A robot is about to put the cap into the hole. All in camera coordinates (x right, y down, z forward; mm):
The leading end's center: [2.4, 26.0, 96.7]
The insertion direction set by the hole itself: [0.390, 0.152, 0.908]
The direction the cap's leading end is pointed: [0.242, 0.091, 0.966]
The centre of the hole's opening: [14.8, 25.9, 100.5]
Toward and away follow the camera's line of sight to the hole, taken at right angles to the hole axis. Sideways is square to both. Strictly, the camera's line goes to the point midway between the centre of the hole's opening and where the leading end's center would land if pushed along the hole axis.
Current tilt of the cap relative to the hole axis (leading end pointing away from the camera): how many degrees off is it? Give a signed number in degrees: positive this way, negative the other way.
7

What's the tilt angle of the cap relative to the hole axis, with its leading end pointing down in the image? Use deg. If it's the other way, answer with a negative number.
-6

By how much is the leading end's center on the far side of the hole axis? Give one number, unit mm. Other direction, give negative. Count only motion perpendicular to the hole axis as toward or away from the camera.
10
